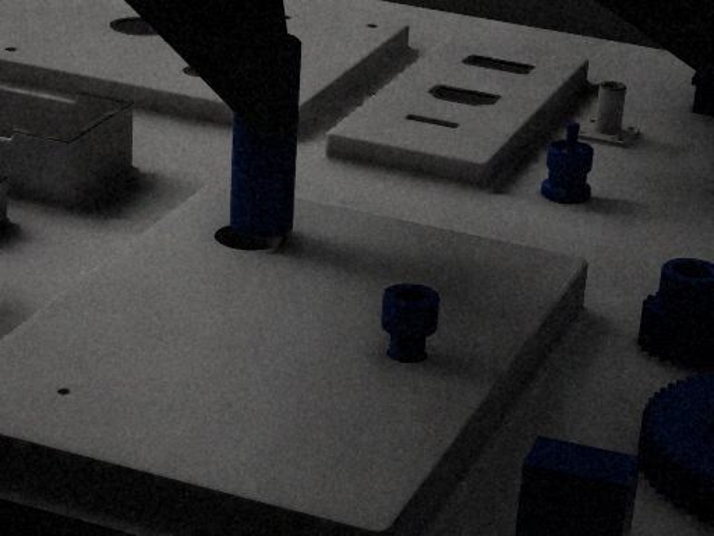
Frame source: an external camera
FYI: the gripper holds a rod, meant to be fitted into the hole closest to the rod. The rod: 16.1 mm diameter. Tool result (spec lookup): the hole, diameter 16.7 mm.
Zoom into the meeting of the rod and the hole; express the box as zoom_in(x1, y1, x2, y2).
zoom_in(170, 90, 360, 280)
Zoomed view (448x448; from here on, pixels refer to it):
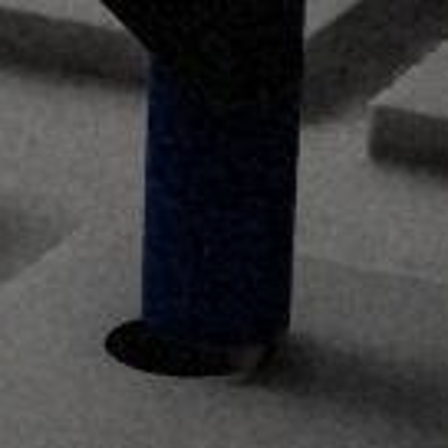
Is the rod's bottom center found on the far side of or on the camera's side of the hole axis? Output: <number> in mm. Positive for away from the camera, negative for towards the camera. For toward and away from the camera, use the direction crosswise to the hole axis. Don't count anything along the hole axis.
+0.9
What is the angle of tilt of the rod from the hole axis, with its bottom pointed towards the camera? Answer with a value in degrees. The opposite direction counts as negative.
-1
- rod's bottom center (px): (215, 320)
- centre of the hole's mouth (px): (184, 345)
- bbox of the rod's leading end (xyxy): [140, 291, 290, 350]
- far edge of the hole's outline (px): (186, 315)
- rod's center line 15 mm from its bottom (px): (220, 191)
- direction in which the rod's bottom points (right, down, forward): [-0.06, 0.91, 0.41]
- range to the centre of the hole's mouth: 51.7 cm
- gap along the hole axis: 2.7 mm
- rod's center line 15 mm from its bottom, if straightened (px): (222, 190)
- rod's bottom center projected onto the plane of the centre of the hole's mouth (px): (214, 343)
